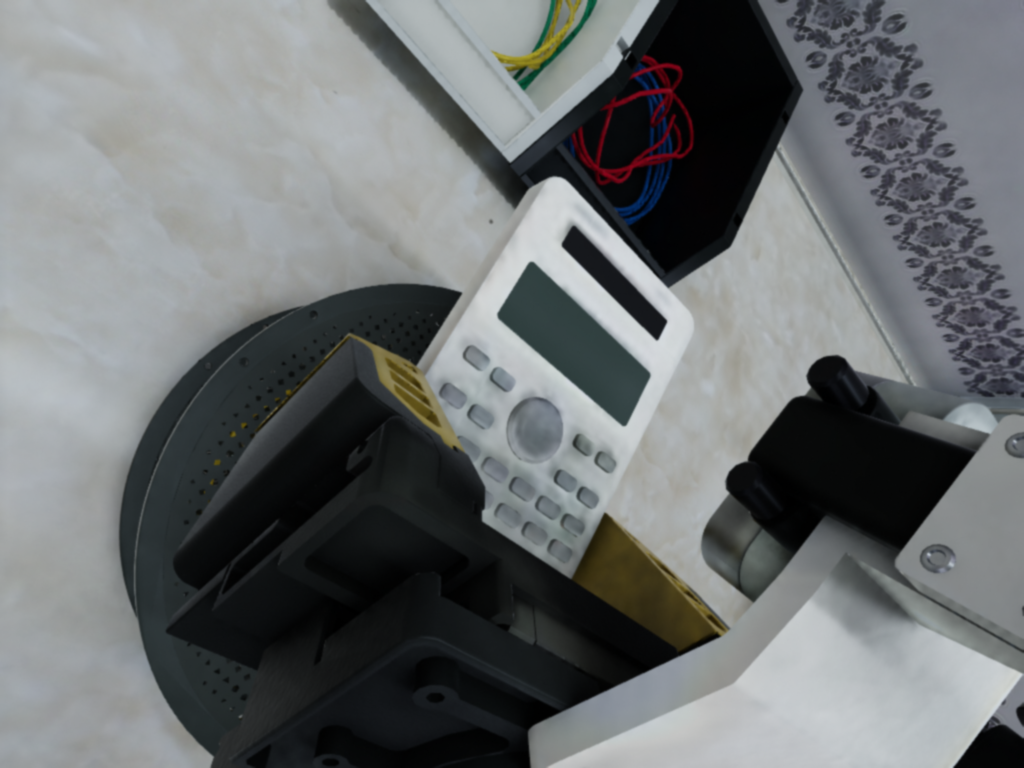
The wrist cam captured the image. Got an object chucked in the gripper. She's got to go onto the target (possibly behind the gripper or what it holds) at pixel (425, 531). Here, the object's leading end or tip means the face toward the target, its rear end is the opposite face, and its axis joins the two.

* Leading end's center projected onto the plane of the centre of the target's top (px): (409, 436)
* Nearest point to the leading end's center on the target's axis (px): (519, 570)
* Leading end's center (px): (501, 450)
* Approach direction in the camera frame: [-0.60, 0.00, 0.80]

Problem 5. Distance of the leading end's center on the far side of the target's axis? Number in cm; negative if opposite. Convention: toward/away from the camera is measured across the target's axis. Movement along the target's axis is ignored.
-1.97

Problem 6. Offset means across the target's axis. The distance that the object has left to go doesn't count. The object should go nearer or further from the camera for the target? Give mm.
Further, 19.7 mm.

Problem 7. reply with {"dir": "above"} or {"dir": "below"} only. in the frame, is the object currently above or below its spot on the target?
{"dir": "above"}

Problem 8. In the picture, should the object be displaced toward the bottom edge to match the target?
Yes

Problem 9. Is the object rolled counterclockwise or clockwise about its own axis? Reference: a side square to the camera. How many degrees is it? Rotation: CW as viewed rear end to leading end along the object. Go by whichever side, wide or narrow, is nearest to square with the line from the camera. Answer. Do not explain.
25° clockwise
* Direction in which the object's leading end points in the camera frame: [-0.52, 0.02, 0.85]
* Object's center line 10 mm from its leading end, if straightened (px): (520, 453)

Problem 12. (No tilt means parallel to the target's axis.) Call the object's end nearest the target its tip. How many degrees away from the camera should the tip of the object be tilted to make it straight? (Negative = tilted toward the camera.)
-5°

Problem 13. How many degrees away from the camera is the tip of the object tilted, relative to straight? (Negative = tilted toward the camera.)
5°
